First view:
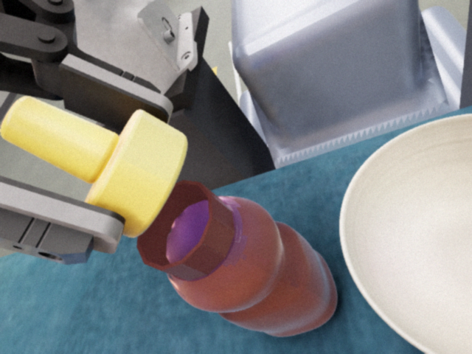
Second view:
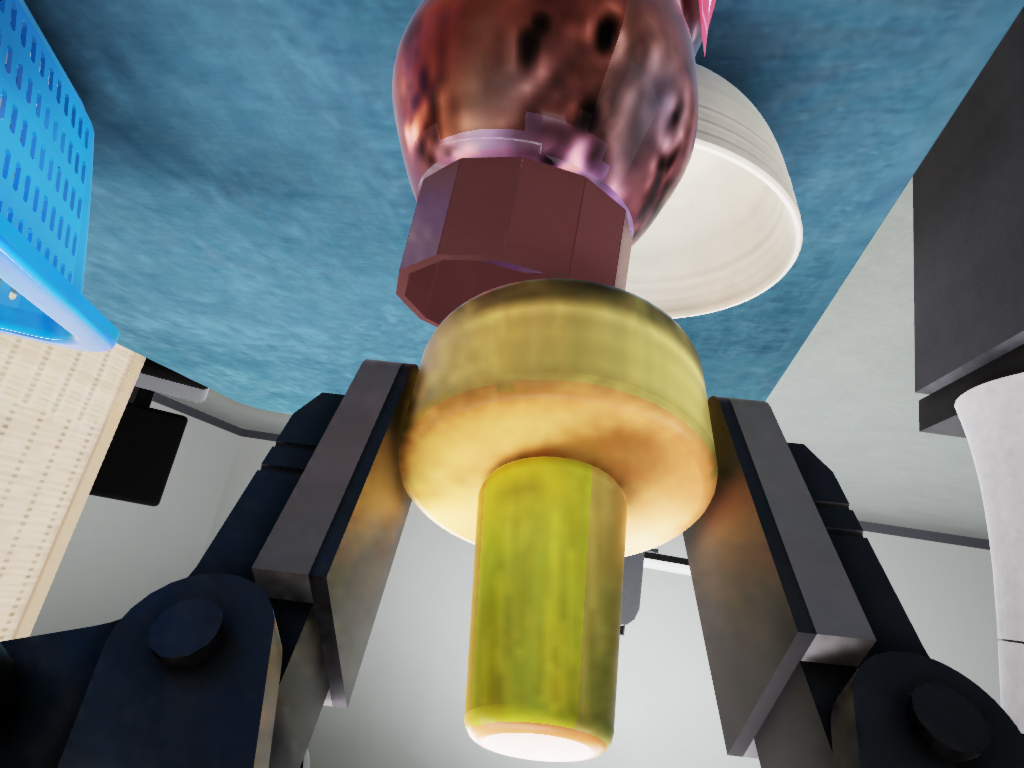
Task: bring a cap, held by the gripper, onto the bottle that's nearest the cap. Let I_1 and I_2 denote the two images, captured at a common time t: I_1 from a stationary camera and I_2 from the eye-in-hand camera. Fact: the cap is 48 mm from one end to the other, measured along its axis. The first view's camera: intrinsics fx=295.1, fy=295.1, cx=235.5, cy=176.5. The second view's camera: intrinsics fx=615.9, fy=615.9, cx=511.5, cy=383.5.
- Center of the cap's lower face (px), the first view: [159, 185]
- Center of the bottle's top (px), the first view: [172, 221]
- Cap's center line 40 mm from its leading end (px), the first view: [41, 129]
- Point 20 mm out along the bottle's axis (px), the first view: [132, 197]
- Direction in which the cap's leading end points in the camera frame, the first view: [0.80, 0.44, 0.41]
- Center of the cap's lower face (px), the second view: [559, 382]
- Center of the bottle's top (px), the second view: [506, 312]
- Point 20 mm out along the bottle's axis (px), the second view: [481, 436]
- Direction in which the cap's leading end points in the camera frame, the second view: [0.10, -0.74, 0.67]
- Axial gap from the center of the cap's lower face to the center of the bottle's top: 10.2 mm
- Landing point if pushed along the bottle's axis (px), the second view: [569, 320]
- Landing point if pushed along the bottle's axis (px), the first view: [177, 197]
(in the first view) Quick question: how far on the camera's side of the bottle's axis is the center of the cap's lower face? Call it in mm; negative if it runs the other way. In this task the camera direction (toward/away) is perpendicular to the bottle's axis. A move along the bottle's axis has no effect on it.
-5.3
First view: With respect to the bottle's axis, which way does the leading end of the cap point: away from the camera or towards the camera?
Towards
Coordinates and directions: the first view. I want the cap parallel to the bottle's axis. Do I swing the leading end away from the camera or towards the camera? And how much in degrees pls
Away, 24°
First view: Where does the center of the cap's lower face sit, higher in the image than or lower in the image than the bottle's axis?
Higher
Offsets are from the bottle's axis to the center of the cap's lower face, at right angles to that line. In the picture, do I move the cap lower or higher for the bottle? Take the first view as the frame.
Move it lower in the picture.
